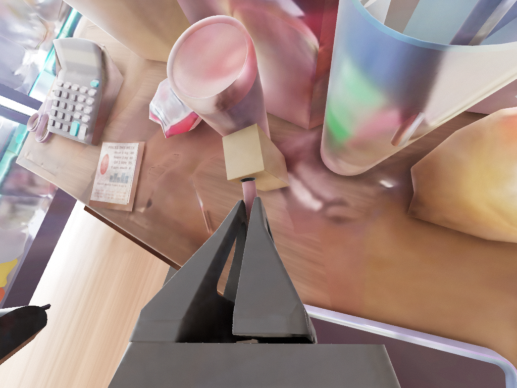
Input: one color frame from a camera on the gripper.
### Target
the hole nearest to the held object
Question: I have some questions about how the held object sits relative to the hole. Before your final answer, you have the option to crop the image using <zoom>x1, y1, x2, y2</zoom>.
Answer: <zoom>220, 130, 320, 230</zoom>
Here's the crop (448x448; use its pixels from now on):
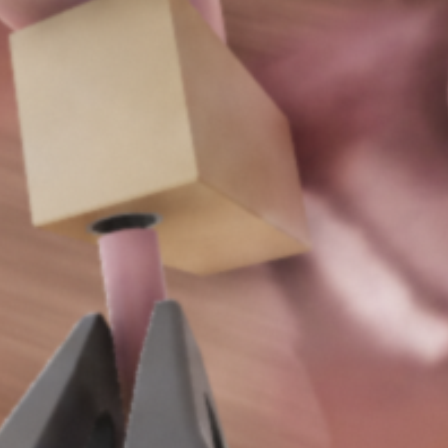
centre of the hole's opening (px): [124, 224]
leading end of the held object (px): [128, 236]
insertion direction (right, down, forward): [-0.15, -0.97, 0.16]
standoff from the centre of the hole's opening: 3.5 mm
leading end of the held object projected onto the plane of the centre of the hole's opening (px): [125, 216]

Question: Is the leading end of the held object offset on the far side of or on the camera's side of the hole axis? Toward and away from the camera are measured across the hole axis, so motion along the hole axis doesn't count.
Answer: camera's side
